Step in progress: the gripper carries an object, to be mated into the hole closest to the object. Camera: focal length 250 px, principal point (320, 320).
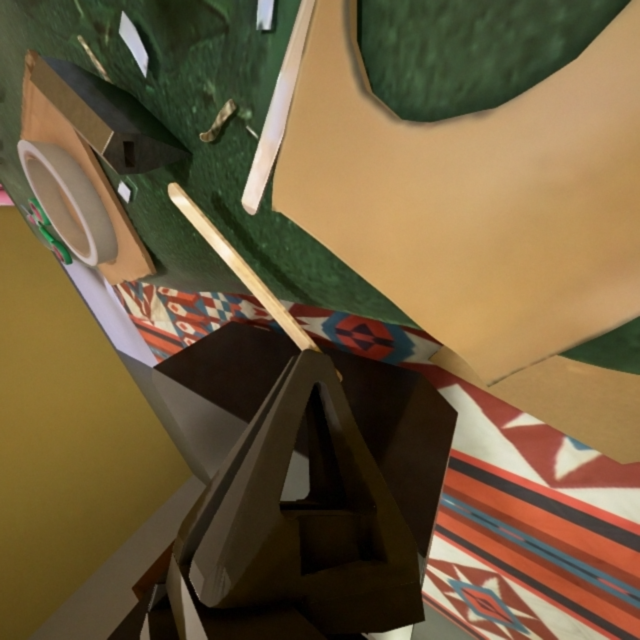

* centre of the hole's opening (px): (129, 154)
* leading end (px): (170, 187)
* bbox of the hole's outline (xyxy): [122, 141, 135, 167]
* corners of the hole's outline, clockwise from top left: (122, 141), (134, 141), (135, 167), (125, 167)
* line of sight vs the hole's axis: 41°
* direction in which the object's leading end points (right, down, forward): [-0.64, -0.76, -0.07]
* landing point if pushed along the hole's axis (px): (142, 158)
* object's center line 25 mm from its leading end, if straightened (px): (206, 224)
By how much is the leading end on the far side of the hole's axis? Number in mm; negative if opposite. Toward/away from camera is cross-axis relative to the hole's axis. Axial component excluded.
5
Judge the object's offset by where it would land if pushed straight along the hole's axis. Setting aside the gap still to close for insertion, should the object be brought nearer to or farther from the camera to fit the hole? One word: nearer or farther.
nearer
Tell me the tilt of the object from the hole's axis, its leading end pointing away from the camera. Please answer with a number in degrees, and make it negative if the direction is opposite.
-9
